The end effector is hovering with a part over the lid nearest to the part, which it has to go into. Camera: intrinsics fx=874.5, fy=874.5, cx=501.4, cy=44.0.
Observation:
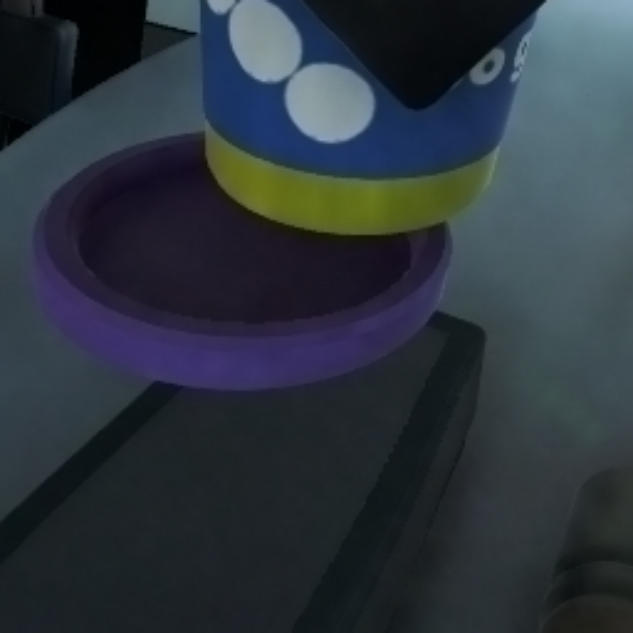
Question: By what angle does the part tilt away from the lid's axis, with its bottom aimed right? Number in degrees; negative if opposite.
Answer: +2

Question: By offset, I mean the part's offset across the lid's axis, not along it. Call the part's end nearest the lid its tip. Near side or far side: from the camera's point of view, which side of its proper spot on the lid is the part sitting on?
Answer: Far side

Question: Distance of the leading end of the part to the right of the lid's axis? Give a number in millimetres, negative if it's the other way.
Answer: +11.8

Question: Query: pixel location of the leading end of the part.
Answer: (352,161)

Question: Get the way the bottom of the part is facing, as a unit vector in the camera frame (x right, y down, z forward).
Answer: [-0.13, 0.93, 0.33]

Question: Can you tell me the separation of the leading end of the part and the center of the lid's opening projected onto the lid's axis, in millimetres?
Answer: 5.7 mm

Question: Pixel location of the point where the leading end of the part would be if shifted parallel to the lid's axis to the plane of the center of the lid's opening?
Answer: (347,198)
